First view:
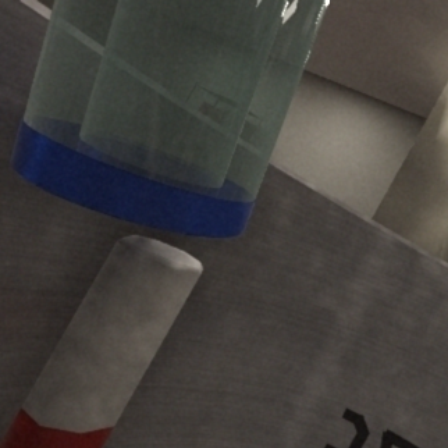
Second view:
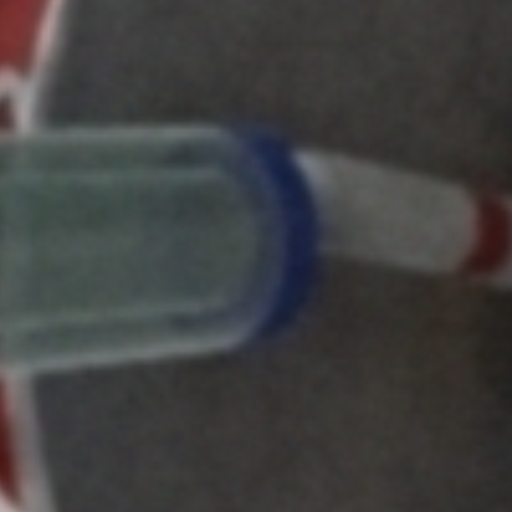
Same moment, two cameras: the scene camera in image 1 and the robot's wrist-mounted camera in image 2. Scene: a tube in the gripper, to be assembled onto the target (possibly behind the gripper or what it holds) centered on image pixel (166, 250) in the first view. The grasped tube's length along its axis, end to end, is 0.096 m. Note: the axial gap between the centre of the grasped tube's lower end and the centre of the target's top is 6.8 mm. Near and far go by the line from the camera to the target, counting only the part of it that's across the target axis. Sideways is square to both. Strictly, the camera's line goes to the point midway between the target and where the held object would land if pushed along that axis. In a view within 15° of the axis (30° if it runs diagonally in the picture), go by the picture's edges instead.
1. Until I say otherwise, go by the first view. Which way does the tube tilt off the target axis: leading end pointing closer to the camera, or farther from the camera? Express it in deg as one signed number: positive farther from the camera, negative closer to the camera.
6.6
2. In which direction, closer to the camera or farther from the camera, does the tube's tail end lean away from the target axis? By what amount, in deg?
Closer, 6.6°
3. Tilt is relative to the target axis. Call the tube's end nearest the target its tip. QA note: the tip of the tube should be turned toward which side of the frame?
Left
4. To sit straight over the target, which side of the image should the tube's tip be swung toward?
Left
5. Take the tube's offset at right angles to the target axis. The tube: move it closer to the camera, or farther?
Farther
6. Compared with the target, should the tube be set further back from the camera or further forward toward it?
Further back
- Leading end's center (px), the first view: [145, 199]
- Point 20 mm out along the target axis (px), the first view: [226, 147]
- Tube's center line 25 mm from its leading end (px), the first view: [198, 37]
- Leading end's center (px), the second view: [246, 235]
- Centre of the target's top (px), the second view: [296, 195]
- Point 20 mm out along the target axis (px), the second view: [182, 170]
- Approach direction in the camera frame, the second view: [0.67, 0.24, 0.71]
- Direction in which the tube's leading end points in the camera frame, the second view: [0.68, 0.06, 0.73]
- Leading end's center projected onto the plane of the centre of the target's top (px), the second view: [283, 243]
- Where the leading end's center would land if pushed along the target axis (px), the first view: [123, 238]
